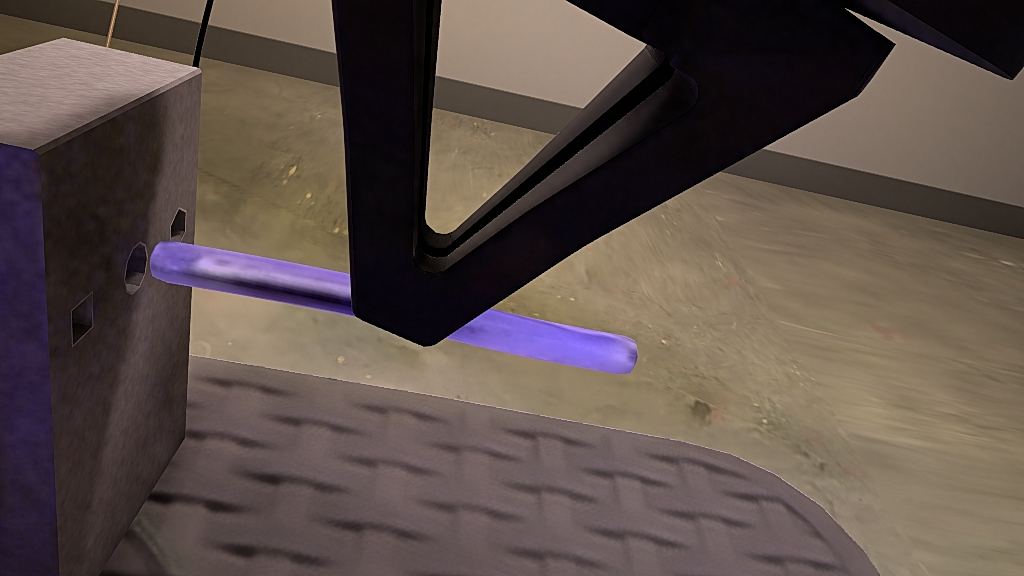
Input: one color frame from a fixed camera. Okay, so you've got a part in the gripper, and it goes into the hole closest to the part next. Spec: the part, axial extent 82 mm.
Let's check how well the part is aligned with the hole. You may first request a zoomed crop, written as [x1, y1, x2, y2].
[70, 110, 310, 350]
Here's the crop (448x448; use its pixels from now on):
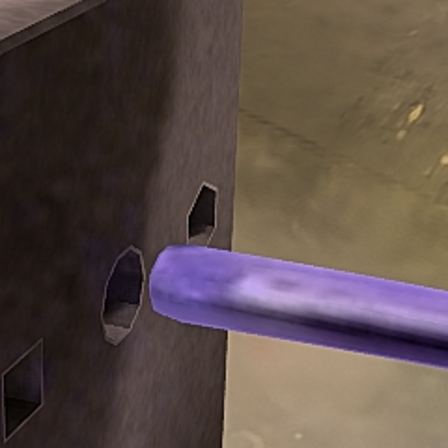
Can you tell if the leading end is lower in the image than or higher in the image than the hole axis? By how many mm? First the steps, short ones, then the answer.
Leading end at (155, 277), hole at (123, 295)
Gap along the axis ≈ 2.9 mm
Pushed straight in, it lands at (121, 270)
Its miss has a component of 23.7 px up in the image
Scale that way ≈ 11.4 px/mm
Offset = 23.7 / 11.4 = 2.1 mm
Answer: 2.1 mm higher
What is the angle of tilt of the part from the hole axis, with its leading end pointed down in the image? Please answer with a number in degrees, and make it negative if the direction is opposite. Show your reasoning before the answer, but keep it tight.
Leading end at (155, 277)
20 mm back along its center line: (384, 324)
If it were straight, that would be at (385, 322)
The difference has a component of 1.7 px down in the image
At about 11.27 px/mm, that's 1.7 / 11.27 = 0.2 mm
Its back end leans asin(0.2 / 20) = 1° that way, so its leading end points up in the image
Answer: -1
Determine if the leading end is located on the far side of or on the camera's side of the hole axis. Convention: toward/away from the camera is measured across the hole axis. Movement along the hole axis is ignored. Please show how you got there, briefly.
Leading end at (155, 277), hole at (123, 295)
Gap along the axis ≈ 2.9 mm
Pushed straight in, it lands at (121, 270)
Its miss has a component of 7.5 px towards the camera
Scale that way ≈ 4.44 px/mm
Offset = 7.5 / 4.44 = 1.7 mm
Answer: Camera's side
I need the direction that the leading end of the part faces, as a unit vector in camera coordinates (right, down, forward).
[-0.97, -0.21, -0.09]
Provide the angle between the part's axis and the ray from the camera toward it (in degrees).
70
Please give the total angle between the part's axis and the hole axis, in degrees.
1
